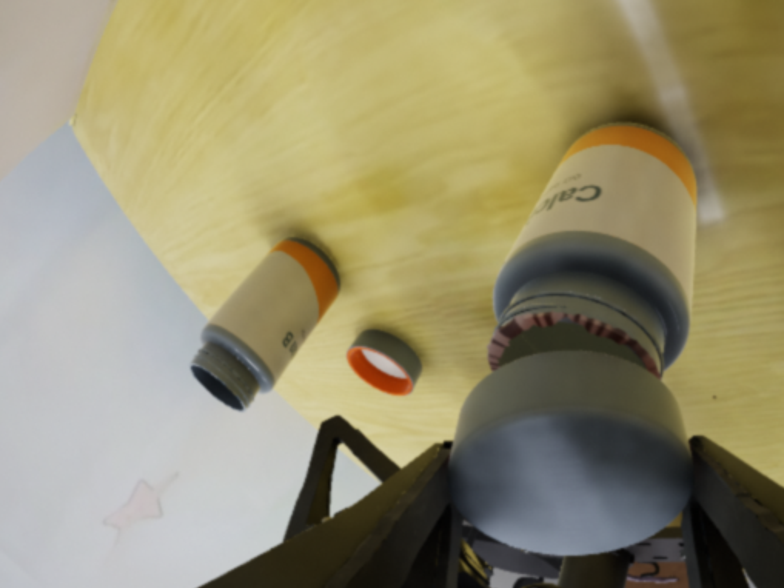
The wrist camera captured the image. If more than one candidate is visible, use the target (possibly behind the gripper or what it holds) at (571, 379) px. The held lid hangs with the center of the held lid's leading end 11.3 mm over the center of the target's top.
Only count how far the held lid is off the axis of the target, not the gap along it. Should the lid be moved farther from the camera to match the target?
No
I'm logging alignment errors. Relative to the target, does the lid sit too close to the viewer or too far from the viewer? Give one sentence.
It sits too far from the viewer.
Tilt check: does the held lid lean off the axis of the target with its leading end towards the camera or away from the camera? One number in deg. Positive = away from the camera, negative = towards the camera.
16
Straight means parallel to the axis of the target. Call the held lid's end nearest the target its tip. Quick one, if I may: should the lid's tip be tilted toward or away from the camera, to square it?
Toward
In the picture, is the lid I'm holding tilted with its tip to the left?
Yes
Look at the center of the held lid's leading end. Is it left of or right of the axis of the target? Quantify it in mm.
3.5 mm right
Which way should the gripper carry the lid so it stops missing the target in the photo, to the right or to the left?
It should carry it to the left.
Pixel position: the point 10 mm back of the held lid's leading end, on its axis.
(570, 475)
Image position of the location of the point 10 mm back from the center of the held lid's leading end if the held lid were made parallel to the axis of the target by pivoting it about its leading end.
(559, 480)
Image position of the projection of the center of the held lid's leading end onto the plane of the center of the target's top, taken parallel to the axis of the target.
(581, 400)
